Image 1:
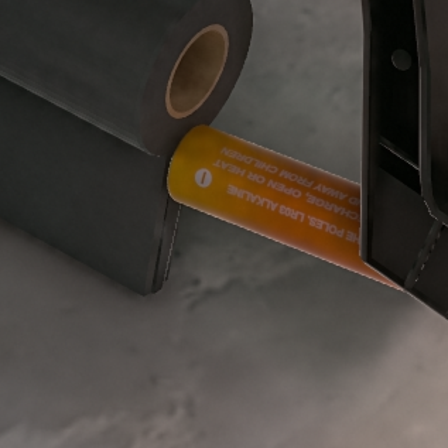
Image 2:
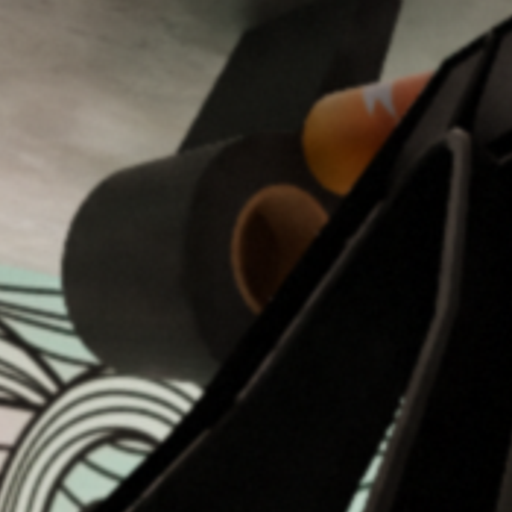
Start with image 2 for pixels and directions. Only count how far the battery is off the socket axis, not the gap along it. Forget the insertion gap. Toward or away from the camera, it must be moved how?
Toward the camera
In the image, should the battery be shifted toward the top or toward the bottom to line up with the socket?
Toward the bottom
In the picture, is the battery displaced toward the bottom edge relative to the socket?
No
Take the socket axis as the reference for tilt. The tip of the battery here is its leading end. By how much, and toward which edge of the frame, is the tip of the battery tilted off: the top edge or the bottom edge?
2° toward the top edge
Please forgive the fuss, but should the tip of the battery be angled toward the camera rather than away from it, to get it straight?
Yes
